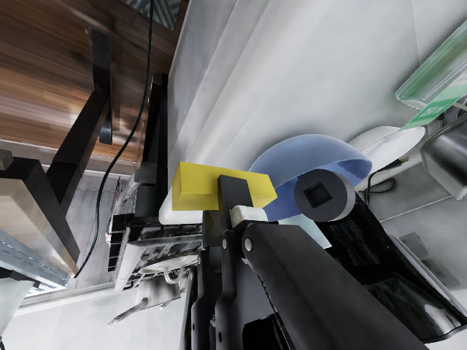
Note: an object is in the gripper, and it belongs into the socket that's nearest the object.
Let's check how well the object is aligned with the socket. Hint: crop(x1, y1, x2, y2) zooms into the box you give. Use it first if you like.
crop(160, 100, 380, 320)
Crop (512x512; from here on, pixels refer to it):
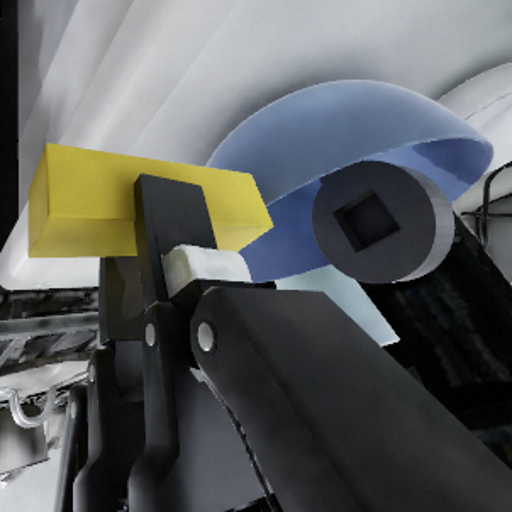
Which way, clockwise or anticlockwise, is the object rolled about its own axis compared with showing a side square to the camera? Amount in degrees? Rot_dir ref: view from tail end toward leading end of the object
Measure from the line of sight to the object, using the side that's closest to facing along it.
Anticlockwise, 32°
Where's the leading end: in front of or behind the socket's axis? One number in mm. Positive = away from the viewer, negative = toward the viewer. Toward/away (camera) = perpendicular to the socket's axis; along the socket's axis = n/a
-3.7
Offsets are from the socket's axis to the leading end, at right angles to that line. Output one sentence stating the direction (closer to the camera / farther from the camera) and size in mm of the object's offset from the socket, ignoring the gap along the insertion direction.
The object is 3.7 mm closer to the camera.
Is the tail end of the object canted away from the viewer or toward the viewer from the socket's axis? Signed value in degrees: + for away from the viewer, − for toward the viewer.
0
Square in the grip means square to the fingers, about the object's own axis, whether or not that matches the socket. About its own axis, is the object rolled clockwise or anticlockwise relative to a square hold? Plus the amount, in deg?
Clockwise, 2°
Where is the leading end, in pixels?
(242, 215)
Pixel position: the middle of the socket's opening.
(363, 220)
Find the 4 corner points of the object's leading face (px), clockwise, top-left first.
(215, 206), (251, 173), (274, 226), (232, 255)
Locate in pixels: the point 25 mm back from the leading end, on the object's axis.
(192, 211)
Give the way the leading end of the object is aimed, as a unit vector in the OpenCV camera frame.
[0.85, 0.11, 0.52]
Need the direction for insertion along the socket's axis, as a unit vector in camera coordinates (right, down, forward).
[0.85, 0.10, 0.52]
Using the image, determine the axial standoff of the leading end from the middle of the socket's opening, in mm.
96.2 mm
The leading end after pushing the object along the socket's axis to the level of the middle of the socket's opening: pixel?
(370, 220)
